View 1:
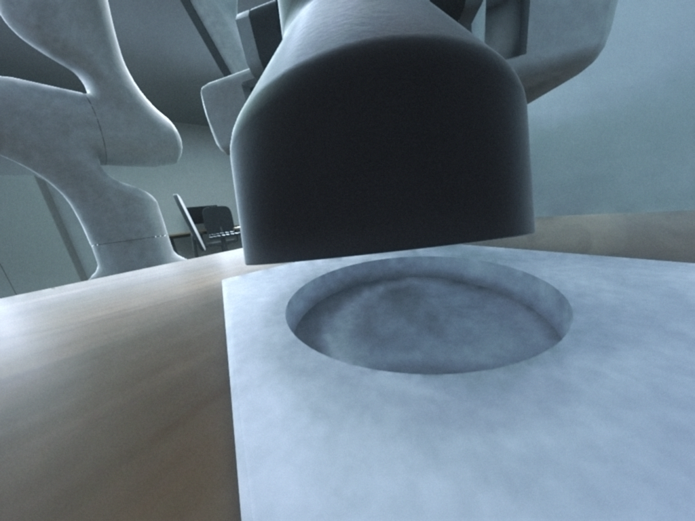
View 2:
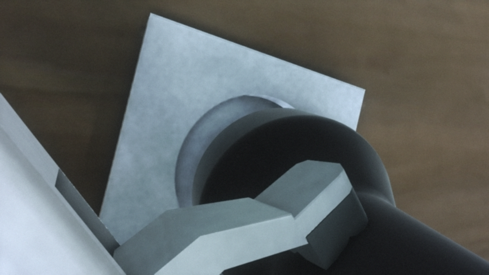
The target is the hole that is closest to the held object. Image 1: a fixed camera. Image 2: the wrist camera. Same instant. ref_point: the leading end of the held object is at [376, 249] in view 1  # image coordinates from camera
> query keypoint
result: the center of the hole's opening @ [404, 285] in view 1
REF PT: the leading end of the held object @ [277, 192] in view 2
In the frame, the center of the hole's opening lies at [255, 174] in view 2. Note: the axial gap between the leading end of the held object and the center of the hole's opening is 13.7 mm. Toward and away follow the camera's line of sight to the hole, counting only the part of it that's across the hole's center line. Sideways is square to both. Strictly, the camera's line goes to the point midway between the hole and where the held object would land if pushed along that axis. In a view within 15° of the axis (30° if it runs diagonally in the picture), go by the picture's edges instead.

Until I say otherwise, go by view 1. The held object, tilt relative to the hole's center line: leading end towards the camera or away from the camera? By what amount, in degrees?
11 degrees towards
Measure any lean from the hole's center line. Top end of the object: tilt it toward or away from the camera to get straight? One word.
toward
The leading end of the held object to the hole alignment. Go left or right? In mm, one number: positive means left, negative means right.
-8
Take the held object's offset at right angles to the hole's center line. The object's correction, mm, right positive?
8 mm
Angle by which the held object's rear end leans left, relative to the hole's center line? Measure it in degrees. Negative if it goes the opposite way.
1
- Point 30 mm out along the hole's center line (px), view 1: [398, 195]
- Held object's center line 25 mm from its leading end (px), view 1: [368, 172]
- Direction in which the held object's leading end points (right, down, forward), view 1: [0.11, 0.99, 0.05]
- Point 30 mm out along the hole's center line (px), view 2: [283, 186]
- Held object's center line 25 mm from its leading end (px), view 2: [296, 213]
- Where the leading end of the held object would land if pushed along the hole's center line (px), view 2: [264, 186]
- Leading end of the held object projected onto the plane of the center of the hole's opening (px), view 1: [380, 288]
